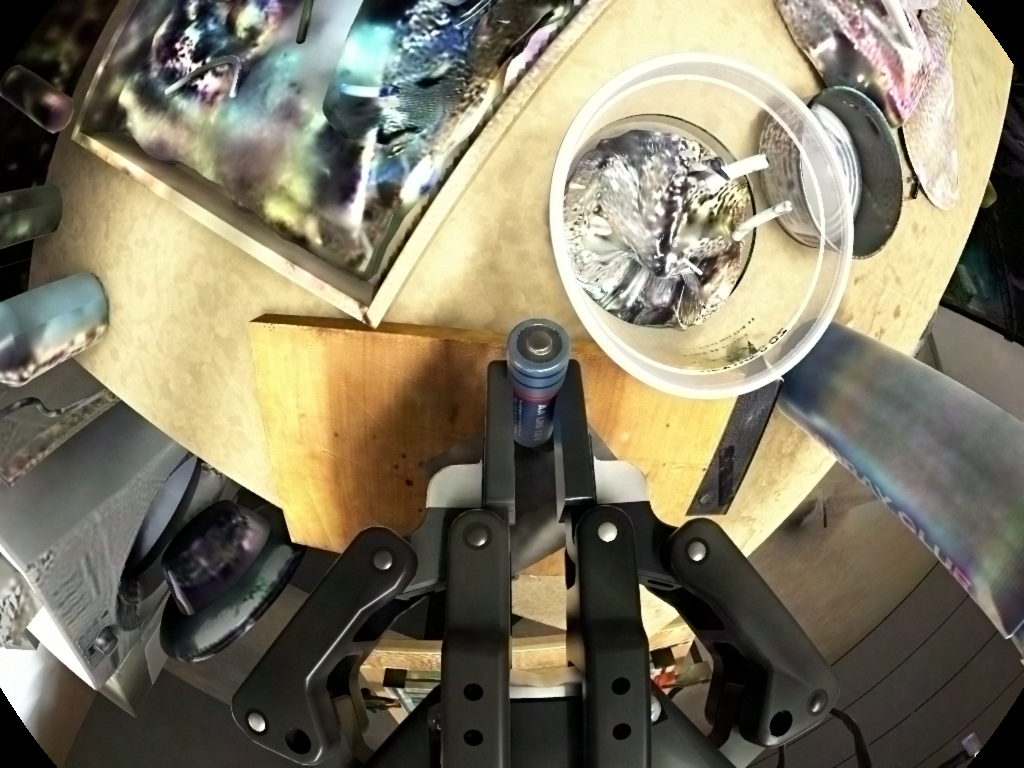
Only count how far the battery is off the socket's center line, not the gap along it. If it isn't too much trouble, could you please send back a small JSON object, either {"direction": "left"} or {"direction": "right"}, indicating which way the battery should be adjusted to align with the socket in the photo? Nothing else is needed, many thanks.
{"direction": "right"}
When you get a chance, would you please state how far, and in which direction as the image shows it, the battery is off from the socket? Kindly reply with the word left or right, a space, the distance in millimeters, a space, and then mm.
left 4.2 mm
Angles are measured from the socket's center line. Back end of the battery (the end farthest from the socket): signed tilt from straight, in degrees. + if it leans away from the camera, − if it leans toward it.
-15°
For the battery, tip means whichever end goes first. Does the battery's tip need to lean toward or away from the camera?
It needs to lean toward the camera.
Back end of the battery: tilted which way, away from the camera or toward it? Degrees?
Toward the camera, 15°
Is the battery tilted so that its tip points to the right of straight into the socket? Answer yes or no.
no
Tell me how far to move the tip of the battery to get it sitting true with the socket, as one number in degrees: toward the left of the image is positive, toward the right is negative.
-9°
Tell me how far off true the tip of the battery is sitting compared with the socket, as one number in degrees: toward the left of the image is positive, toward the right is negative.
9°
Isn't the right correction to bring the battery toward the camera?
Yes
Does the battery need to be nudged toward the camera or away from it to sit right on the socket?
Toward it
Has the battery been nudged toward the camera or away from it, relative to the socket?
Away from it
